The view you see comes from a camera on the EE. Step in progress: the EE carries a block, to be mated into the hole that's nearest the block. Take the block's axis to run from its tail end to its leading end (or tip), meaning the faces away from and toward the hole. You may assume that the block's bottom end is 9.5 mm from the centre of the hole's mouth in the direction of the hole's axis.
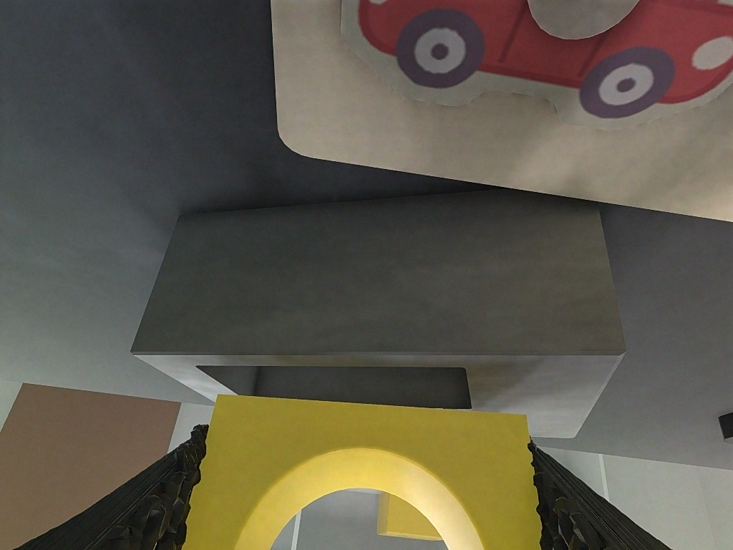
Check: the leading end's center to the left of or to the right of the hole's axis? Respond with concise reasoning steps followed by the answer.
Leading end at (369, 428), hole at (339, 388)
Gap along the axis ≈ 9.5 mm
Pushed straight in, it lands at (373, 384)
Its miss has a component of 33.3 px to the right
Scale that way ≈ 4.44 px/mm
Offset = 33.3 / 4.44 = 7.5 mm
Final answer: Right
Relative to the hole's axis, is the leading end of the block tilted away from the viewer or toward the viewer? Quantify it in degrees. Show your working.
If it were straight, the block would be seen about 78° from end-on
It's seen about 71° from end-on
Its tail end leans 78 - 71 = 7° toward the viewer, so its leading end points away from the viewer
Final answer: 7° away
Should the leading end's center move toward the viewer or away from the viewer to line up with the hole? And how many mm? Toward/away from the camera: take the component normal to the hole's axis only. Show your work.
Leading end at (369, 428), hole at (339, 388)
Gap along the axis ≈ 9.5 mm
Pushed straight in, it lands at (373, 384)
Its miss has a component of 7.7 px toward the viewer
Scale that way ≈ 1.32 px/mm
Offset = 7.7 / 1.32 = 5.8 mm
Final answer: 5.8 mm away
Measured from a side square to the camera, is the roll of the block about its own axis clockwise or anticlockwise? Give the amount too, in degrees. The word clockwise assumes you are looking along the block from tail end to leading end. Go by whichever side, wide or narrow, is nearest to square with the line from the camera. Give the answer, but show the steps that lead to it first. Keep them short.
Across its leading end, its midline runs from (232, 419) to (508, 438)
Square to the camera, that would run from (232, 419) to (508, 438)
So it's rolled about 0°
Final answer: 0°
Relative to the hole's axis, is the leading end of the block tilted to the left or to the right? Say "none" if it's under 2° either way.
none
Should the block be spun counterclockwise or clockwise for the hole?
Counterclockwise
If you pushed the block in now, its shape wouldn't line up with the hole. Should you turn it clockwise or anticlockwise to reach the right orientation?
Turn it anticlockwise.
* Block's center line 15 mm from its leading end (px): (364, 506)
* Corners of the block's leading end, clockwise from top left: (216, 391), (528, 412), (492, 458), (245, 441)
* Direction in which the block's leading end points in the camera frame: [0.06, -0.80, 0.60]
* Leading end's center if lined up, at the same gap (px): (334, 430)
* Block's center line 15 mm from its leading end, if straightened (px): (362, 507)
